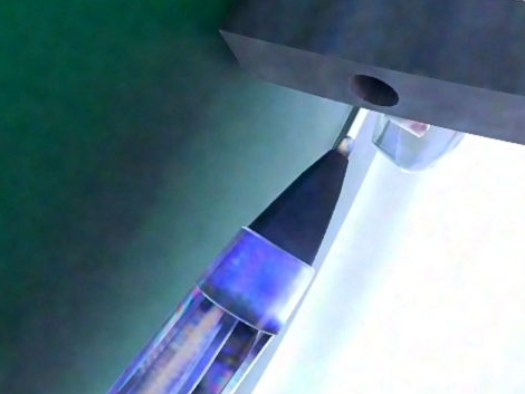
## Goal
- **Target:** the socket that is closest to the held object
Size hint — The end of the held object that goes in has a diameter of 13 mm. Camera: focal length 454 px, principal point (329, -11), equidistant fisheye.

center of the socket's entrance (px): (373, 91)
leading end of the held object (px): (350, 138)
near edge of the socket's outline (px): (378, 79)
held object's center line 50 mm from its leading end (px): (238, 305)
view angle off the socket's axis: 63°
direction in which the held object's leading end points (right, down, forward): [0.51, -0.68, 0.52]
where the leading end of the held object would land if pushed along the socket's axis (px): (370, 95)

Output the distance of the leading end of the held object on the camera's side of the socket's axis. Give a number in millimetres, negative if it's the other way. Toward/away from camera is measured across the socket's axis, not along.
-2.6

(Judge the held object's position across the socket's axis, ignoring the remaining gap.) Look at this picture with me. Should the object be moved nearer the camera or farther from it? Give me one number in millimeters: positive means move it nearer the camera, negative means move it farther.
+2.6 mm

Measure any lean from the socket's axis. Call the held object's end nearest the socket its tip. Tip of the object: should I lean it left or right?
Left.

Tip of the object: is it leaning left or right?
Right.

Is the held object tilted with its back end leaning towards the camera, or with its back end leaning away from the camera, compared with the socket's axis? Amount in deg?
away, 3°

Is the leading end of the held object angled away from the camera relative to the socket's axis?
no
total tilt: 7°
